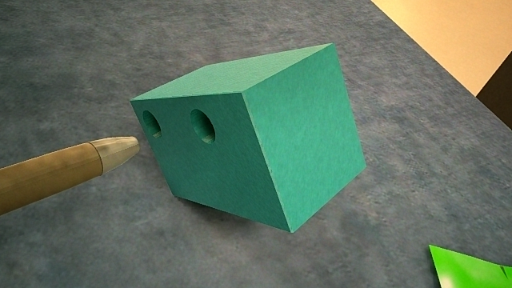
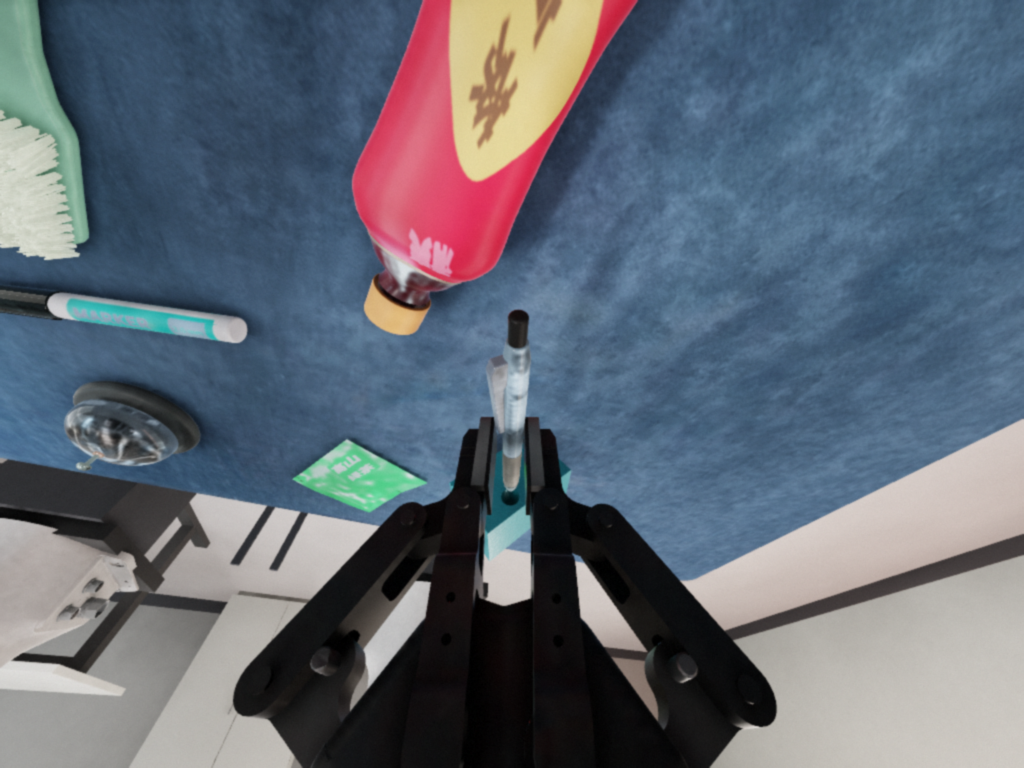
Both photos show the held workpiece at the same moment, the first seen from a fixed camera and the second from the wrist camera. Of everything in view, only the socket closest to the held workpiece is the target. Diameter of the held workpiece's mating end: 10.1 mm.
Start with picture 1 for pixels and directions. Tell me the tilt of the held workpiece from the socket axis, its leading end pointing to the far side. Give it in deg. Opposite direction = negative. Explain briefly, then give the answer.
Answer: If it were straight, the held workpiece would be seen about 71° from end-on
It's seen about 62° from end-on
Its tail end leans 71 - 62 = 9° to the near side, so its leading end points to the far side
Answer: 9
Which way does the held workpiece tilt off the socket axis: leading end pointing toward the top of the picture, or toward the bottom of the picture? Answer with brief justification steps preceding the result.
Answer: Leading end at (136, 143)
30 mm back along its center line: (29, 182)
If it were straight, that would be at (33, 198)
The difference has a component of 15.6 px toward the top of the picture
At about 4.11 px/mm, that's 15.6 / 4.11 = 3.8 mm
Its tail end leans asin(3.8 / 30) = 7° that way, so its leading end points toward the bottom of the picture
Answer: Down
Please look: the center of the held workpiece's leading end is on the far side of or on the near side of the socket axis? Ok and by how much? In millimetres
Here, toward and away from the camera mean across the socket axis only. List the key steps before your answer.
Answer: Picture 1: leading end at (136, 143), socket at (202, 126)
Picture 2: leading end at (510, 488), socket at (510, 496)
Let g be the gap along the axis, d the offset away from picture 1's camera, and s the offset downward in picture 1
s ≈ -5.2 mm
In picture 1 it looks 19.4 mm out along the axis: 0.88 g + 0.47 d + 0.01 s = 19.4
In picture 2 it looks 0.0 mm across the axis (right is positive): 0.58 d - 0.82 s = 0.0
Solving: g = 26.0 mm, d = -7.4 mm
Answer: 7.4 mm to the near side
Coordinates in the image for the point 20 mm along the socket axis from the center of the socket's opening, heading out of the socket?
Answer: (154, 153)
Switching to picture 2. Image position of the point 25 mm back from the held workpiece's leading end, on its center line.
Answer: (511, 472)
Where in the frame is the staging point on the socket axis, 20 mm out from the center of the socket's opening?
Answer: (510, 481)
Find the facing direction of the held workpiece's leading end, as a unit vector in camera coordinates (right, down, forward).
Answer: [-0.02, 0.62, 0.79]
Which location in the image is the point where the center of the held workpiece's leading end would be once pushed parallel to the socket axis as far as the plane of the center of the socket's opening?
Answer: (510, 508)
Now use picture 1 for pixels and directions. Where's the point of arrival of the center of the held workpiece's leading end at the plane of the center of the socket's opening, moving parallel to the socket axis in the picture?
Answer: (204, 108)
